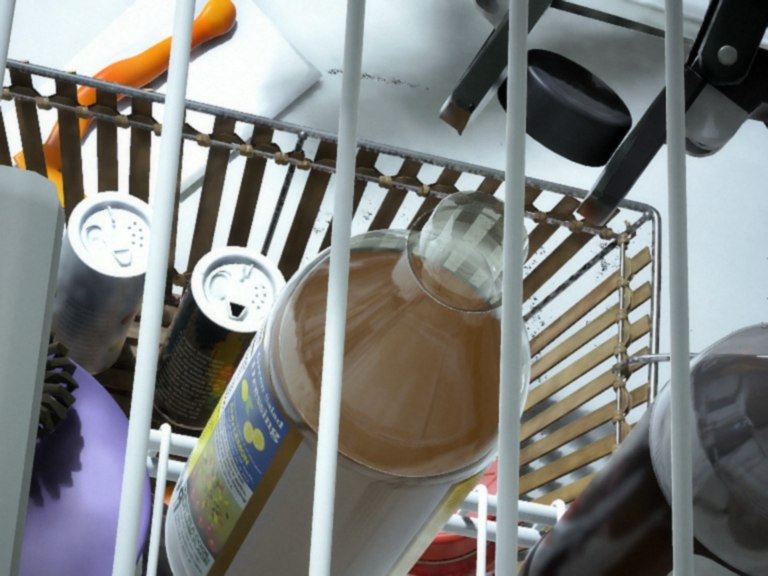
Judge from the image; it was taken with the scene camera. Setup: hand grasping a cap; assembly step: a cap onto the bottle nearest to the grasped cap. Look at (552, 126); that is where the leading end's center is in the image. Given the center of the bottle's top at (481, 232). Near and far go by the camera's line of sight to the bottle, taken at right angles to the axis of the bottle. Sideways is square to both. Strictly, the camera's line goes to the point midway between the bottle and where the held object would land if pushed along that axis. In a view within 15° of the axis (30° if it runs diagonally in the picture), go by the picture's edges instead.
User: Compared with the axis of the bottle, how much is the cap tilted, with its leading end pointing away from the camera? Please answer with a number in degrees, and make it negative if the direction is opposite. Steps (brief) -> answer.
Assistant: If it were straight, the cap would be seen about 40° from end-on
It's seen about 71° from end-on
Its upper end leans 71 - 40 = 31° away from the camera, so its leading end points towards the camera
Answer: -31
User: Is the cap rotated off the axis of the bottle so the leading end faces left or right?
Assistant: left
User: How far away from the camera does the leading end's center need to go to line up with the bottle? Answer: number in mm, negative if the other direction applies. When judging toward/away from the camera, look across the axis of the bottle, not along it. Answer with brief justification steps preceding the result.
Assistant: Leading end at (552, 126), bottle at (481, 232)
Gap along the axis ≈ 30.8 mm
Pushed straight on, it lands at (507, 196)
Its miss has a component of 44.5 px away from the camera
Scale that way ≈ 3.35 px/mm
Offset = 44.5 / 3.35 = 13.3 mm
Answer: -13.3
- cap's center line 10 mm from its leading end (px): (576, 91)
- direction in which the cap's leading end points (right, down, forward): [-0.51, 0.76, 0.40]
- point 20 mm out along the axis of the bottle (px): (510, 188)
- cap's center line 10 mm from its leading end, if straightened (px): (567, 102)
